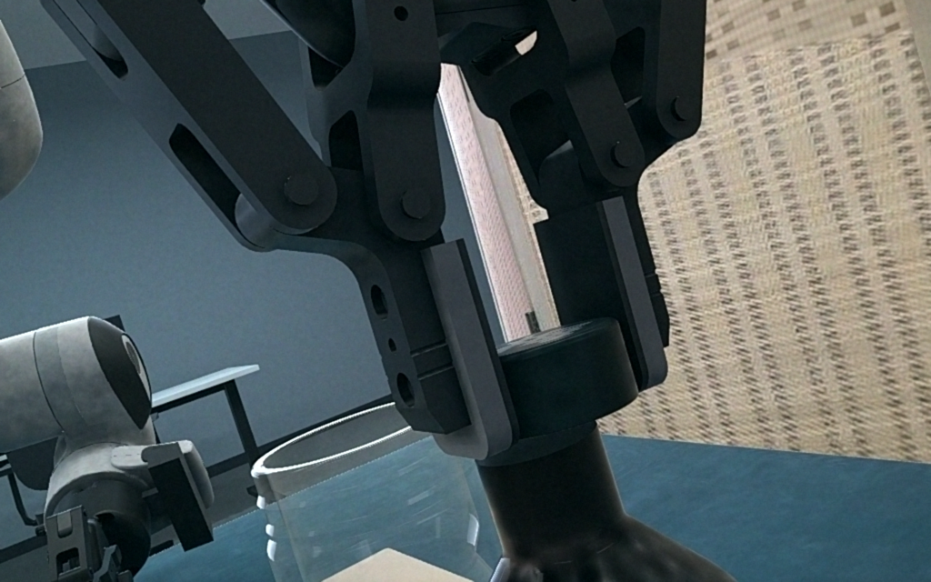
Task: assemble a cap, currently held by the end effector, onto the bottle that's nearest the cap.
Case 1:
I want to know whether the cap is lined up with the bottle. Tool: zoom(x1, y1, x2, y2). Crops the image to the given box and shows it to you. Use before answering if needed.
zoom(420, 210, 730, 520)
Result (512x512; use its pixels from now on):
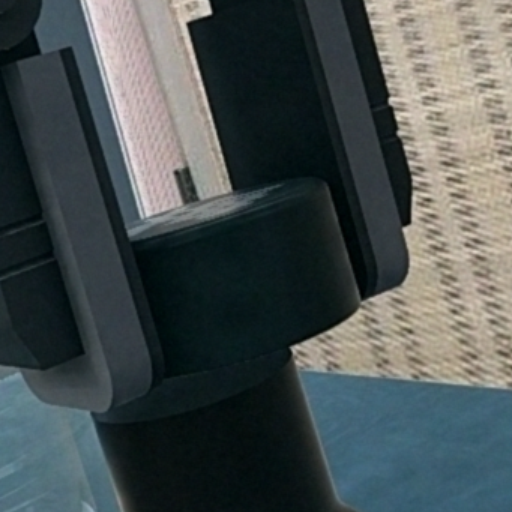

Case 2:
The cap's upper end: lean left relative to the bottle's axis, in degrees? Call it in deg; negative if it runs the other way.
-1
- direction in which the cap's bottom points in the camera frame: [0.29, 0.96, 0.01]
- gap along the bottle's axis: 3.1 mm
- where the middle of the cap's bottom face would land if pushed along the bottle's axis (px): x=242, y=362
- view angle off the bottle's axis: 76 degrees
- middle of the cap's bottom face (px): x=234, y=337

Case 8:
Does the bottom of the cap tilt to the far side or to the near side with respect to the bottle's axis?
near side

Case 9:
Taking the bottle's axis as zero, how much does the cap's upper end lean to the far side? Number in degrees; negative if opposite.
2
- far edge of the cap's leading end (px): x=225, y=316

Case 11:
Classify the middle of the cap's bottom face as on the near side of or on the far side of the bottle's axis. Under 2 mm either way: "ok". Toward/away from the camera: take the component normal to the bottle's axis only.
ok
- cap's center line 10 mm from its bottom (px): x=209, y=253
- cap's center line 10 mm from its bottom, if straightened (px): x=207, y=254
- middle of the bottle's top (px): x=190, y=380

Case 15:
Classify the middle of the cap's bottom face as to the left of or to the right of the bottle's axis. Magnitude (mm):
6.3 mm right
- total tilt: 2 degrees
